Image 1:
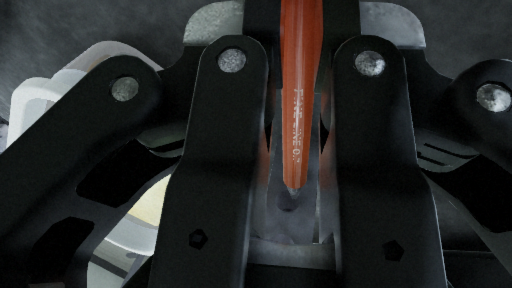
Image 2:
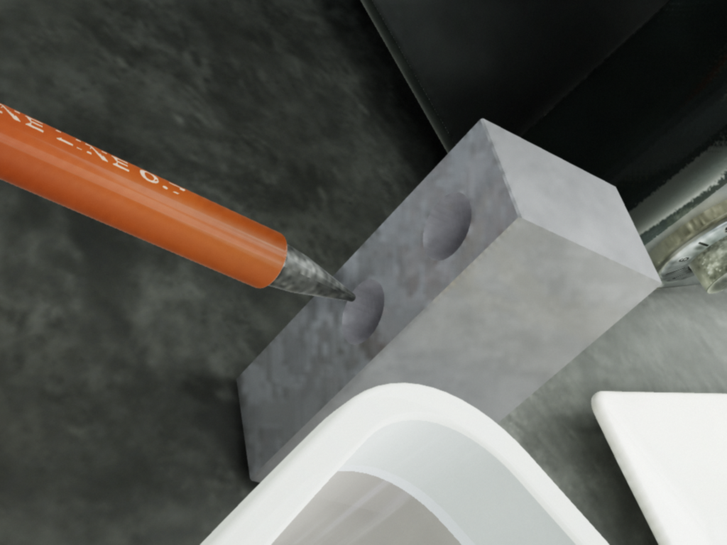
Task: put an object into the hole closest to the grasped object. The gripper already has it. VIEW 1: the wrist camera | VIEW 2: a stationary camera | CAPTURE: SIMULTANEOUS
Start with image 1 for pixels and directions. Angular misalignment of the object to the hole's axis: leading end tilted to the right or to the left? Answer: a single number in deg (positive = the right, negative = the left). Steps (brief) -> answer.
Leading end at (294, 199)
50 mm back along its center line: (295, 146)
If it were straight, that would be at (295, 141)
The difference has a component of 0.6 px to the right
At about 2.24 px/mm, that's 0.6 / 2.24 = 0.3 mm
Its tail end leans asin(0.3 / 50) = 0° that way
Answer: 0

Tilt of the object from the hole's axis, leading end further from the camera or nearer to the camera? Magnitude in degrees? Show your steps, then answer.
If it were straight, the object would be seen about 31° from end-on
It's seen about 28° from end-on
Its tail end leans 31 - 28 = 3° nearer to the camera, so its leading end points further from the camera
Answer: 3 degrees further
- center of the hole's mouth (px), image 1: (287, 200)
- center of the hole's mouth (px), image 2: (362, 311)
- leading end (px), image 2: (354, 298)
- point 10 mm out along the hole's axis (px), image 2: (324, 297)
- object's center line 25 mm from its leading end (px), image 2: (259, 256)
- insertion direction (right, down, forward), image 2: [0.78, 0.31, 0.54]
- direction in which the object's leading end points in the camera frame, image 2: [0.75, 0.35, 0.56]
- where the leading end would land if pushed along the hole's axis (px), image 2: (358, 300)
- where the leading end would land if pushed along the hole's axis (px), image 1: (294, 200)
